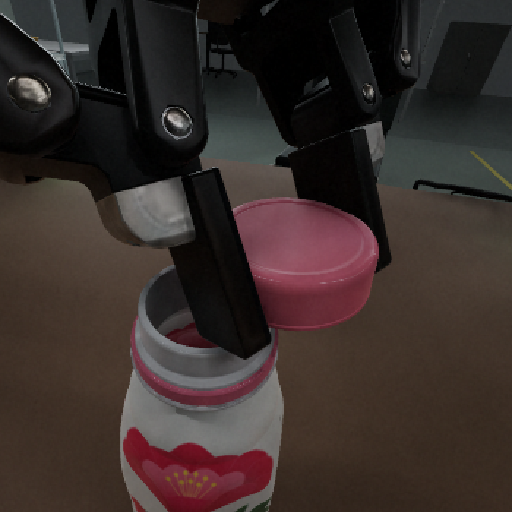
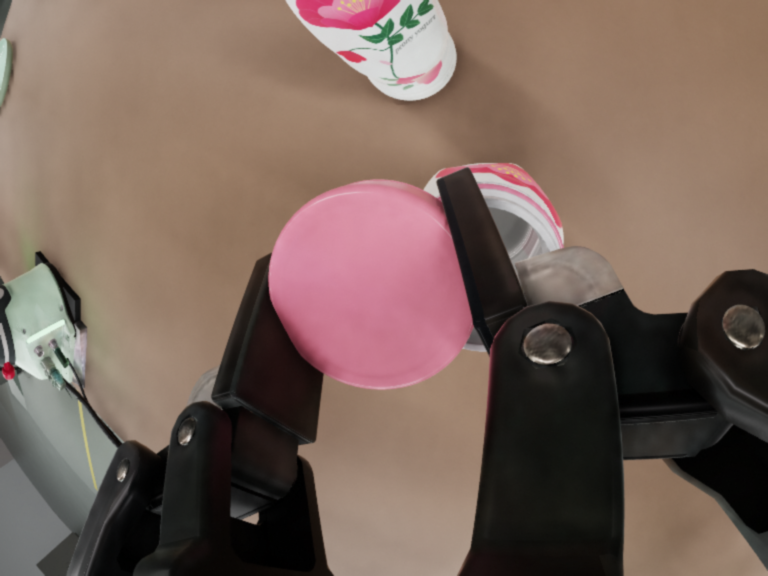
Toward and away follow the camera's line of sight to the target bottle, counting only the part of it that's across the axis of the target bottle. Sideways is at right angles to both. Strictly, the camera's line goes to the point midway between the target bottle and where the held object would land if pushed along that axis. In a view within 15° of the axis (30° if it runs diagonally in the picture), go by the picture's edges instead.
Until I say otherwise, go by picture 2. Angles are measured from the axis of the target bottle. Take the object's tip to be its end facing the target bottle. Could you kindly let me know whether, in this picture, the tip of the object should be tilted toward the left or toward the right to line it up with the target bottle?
The tip should be tilted toward the right.
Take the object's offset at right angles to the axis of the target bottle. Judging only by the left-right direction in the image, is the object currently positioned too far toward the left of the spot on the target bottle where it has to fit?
Yes
